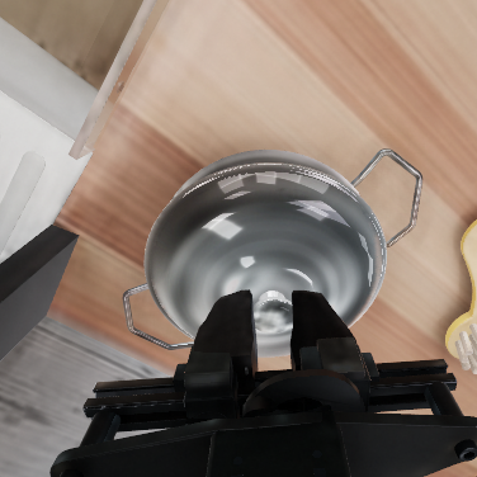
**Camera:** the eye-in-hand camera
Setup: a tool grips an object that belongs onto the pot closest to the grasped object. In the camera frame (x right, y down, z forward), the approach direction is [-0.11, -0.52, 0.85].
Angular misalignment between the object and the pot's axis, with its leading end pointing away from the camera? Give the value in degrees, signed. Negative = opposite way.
-13

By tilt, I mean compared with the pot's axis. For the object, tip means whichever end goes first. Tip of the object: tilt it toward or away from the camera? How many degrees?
Away, 13°

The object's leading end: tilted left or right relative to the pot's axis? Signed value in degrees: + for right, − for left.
-1

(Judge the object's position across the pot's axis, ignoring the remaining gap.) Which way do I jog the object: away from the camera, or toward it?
away

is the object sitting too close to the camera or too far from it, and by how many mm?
too close to the camera, 3.8 mm

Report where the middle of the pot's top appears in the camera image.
(271, 267)

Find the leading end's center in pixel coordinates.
(270, 277)

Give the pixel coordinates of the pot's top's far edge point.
(278, 356)

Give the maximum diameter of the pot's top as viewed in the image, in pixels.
224

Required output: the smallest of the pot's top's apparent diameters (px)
205

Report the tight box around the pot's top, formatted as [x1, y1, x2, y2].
[154, 150, 379, 356]

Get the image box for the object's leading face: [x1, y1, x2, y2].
[144, 161, 386, 354]

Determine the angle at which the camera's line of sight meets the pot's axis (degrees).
25

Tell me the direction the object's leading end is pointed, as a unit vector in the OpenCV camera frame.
[-0.13, -0.69, 0.71]

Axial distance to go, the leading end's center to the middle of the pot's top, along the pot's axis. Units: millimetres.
16.7 mm

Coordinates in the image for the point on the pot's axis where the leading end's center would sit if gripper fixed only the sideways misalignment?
(272, 285)

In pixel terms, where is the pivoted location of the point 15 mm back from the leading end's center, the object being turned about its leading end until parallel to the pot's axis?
(271, 296)

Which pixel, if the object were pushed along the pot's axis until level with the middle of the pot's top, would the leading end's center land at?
(268, 259)
